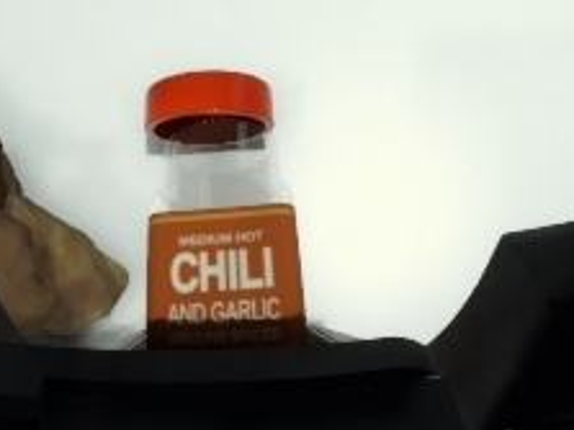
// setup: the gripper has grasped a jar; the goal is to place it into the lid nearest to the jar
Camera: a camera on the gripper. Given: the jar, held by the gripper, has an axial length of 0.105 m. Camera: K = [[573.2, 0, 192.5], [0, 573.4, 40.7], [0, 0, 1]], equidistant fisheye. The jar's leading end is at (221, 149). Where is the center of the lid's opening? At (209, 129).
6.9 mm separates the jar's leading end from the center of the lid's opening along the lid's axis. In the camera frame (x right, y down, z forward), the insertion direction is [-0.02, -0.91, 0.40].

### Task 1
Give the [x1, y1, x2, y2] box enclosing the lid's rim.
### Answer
[152, 113, 266, 143]

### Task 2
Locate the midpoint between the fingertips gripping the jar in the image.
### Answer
(224, 340)

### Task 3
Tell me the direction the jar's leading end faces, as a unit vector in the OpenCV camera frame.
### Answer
[-0.01, -0.76, 0.65]

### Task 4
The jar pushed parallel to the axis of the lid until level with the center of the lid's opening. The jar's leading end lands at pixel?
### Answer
(221, 129)

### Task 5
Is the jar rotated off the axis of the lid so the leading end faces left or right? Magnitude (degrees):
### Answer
0 degrees

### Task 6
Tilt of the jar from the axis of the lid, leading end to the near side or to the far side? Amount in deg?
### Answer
17 degrees to the far side

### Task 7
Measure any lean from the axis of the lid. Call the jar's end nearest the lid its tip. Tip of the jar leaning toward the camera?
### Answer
No

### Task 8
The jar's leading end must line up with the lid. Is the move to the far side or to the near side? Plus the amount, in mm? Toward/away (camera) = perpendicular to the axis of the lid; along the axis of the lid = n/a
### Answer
Can't tell exactly from this view: probably between 6.0 mm to the near side and 9.0 mm to the far side. I'd look again from closer, or from another side.

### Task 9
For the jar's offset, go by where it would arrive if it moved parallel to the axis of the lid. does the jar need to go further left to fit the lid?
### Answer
yes

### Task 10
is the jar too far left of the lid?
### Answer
no

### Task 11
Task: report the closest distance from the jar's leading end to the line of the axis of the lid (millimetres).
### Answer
3.9
